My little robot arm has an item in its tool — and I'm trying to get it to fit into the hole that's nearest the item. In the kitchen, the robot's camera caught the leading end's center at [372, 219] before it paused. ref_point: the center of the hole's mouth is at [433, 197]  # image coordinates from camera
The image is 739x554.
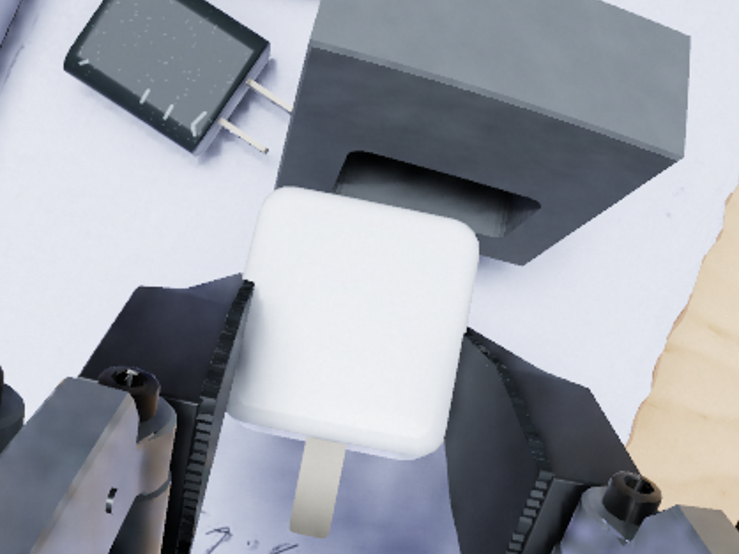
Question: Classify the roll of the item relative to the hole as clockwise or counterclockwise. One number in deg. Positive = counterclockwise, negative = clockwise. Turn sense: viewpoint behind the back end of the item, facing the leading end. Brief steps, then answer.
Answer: Across its leading end, its midline runs from [279, 200] to [464, 238]
Matched to the hole, that would run from [280, 196] to [461, 242]
So it's rolled about 8° counterclockwise
Answer: 8
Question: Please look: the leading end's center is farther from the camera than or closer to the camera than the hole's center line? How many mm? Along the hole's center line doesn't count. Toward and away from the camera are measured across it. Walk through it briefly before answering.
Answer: Leading end at [372, 219], hole at [433, 197]
Gap along the axis ≈ 12.5 mm
Pushed straight in, it lands at [387, 152]
Its miss has a component of 34.3 px closer to the camera
Scale that way ≈ 2.16 px/mm
Offset = 34.3 / 2.16 = 15.9 mm
Answer: closer, 15.9 mm
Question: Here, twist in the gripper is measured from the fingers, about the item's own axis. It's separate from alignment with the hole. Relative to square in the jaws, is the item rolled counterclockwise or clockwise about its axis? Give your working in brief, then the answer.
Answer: Across its leading end, its midline runs from [279, 200] to [464, 238]
Square in the fingers, that would run from [279, 197] to [462, 241]
So it's rolled about 6° counterclockwise
Answer: counterclockwise
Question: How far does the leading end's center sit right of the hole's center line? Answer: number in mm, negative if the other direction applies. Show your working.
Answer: Leading end at [372, 219], hole at [433, 197]
Gap along the axis ≈ 12.5 mm
Pushed straight in, it lands at [387, 152]
Its miss has a component of 54.2 px left
Scale that way ≈ 5.52 px/mm
Offset = 54.2 / 5.52 = 9.8 mm
Answer: -9.8
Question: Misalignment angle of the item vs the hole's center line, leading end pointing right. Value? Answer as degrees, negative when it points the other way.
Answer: -1
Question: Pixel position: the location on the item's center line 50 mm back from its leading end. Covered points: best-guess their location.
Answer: [311, 518]
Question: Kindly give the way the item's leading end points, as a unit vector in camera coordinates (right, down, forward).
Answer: [0.19, -0.97, 0.18]
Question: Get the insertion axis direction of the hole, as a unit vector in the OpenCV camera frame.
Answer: [0.19, -0.96, 0.20]
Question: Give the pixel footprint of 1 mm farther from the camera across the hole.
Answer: 2.0
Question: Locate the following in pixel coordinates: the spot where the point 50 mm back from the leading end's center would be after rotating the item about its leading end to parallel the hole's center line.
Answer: [308, 517]
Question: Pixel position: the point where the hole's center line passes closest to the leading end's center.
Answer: [421, 258]
